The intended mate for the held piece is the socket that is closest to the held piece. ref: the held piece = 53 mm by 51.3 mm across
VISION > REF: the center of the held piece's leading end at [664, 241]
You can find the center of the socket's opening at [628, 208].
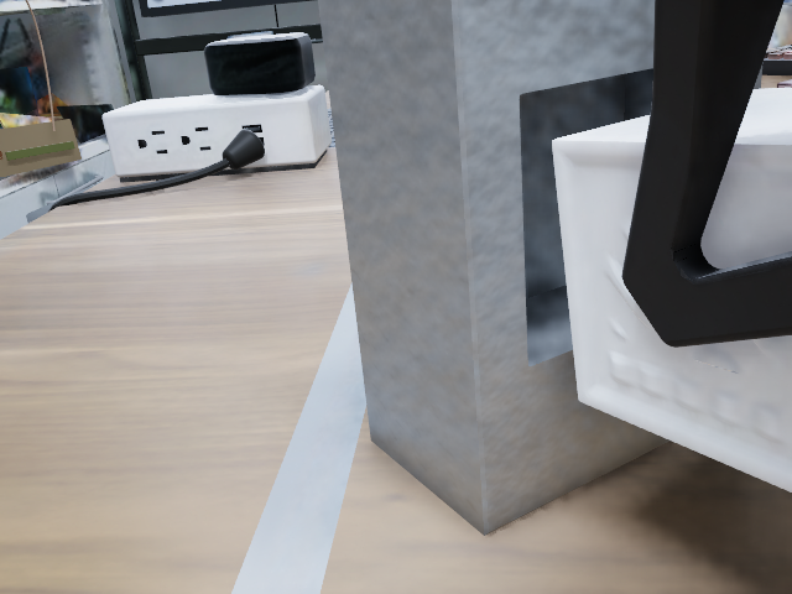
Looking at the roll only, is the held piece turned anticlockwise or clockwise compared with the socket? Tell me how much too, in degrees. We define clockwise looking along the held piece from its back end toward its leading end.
anticlockwise, 1°
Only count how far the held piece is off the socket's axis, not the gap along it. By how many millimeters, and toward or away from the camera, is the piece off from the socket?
1.8 mm away from the camera.
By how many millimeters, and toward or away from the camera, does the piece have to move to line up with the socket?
1.8 mm toward the camera.
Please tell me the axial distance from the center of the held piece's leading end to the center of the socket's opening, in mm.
9.5 mm
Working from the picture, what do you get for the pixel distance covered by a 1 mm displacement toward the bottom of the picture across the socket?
4.9
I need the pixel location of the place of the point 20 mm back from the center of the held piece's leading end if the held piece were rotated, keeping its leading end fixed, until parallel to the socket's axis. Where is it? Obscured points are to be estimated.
[752, 265]
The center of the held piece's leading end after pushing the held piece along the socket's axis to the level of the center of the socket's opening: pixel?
[627, 231]
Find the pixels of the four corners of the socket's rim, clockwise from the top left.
[519, 94], [726, 54], [711, 293], [528, 367]
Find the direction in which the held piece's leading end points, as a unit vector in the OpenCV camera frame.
[-0.49, -0.18, 0.85]
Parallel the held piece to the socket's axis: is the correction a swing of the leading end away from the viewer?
no
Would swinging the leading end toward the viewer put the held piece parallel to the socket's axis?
yes
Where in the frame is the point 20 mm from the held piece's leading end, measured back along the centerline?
[750, 254]
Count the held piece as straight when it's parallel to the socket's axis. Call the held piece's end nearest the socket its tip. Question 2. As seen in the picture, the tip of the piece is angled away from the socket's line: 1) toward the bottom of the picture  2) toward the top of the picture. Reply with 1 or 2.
1
